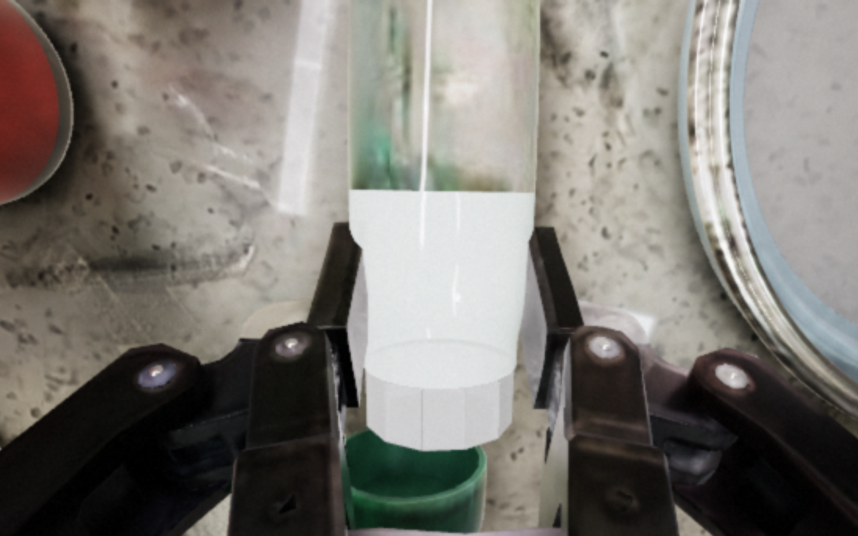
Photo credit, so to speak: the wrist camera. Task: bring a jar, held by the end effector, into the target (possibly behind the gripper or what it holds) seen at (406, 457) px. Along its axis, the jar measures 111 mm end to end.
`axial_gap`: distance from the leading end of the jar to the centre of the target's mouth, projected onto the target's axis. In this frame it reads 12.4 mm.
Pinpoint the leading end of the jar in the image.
(439, 415)

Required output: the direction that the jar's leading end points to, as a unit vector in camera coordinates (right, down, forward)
[-0.01, 0.97, 0.24]

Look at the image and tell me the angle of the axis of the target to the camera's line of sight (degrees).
61.7

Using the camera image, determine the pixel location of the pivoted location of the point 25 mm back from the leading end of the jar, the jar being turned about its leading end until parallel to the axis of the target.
(440, 319)

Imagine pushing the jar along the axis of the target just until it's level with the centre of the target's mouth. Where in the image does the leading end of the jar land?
(438, 460)

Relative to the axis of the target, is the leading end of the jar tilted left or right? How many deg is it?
0.5 degrees right

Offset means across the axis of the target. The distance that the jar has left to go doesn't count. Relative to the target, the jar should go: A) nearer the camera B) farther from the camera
B

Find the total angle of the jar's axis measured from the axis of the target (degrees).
0.9
